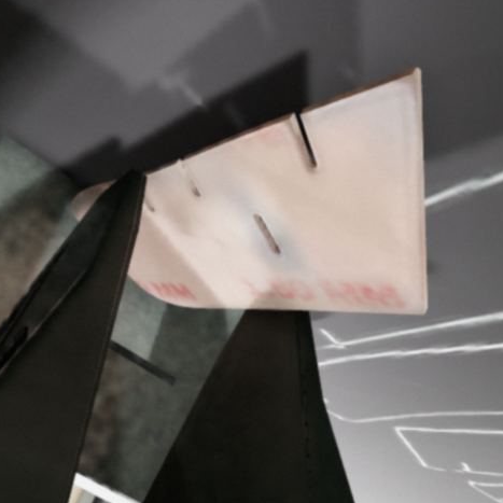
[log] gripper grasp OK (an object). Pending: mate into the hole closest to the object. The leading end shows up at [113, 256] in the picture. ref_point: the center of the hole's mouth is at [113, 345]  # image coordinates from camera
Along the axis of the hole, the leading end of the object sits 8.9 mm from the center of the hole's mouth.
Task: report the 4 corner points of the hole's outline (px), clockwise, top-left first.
[50, 303], [176, 378], [173, 386], [46, 311]
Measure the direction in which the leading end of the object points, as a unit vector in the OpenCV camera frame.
[-0.44, 0.19, 0.88]
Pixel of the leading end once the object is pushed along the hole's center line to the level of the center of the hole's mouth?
[99, 262]
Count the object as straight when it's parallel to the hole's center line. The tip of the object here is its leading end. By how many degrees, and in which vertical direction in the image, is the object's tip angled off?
4° up
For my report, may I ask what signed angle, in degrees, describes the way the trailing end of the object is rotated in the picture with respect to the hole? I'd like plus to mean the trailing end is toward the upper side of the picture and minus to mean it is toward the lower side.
-4°
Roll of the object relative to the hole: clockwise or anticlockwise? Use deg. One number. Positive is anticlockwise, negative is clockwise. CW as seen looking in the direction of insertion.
-12
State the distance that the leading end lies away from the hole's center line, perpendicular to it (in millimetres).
23.1 mm
